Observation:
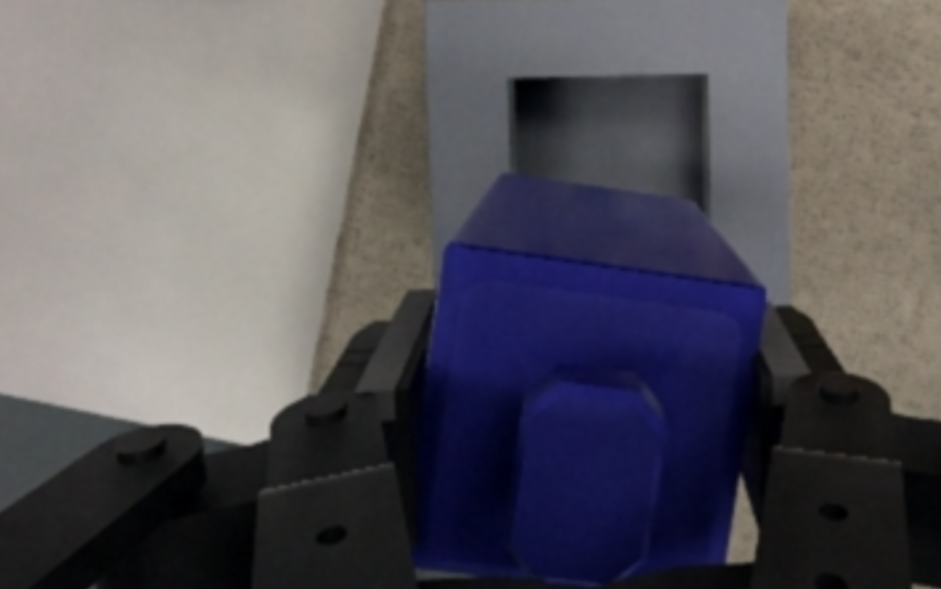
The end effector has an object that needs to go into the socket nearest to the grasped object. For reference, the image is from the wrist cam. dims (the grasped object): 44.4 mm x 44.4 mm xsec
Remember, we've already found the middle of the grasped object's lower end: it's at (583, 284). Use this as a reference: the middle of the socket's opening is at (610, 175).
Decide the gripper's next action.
Roll the object 10.1 deg counterclockwise, as seen from its tail end. Shift the object 6.1 mm right and 21.1 mm up in the image. Then slide it straight in.
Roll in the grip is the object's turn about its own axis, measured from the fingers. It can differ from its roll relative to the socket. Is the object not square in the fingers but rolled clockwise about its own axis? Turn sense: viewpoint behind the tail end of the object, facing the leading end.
yes
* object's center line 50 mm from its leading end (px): (583, 358)
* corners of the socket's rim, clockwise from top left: (506, 77), (709, 72), (712, 272), (512, 278)
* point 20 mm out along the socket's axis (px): (610, 189)
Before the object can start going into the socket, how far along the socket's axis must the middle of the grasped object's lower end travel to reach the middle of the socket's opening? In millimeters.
Unclear from nearly end-on: about 7 to 30 mm. A side view would settle it.
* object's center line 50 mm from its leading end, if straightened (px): (574, 366)
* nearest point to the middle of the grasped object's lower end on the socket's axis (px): (610, 190)
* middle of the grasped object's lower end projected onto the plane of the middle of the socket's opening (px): (585, 260)
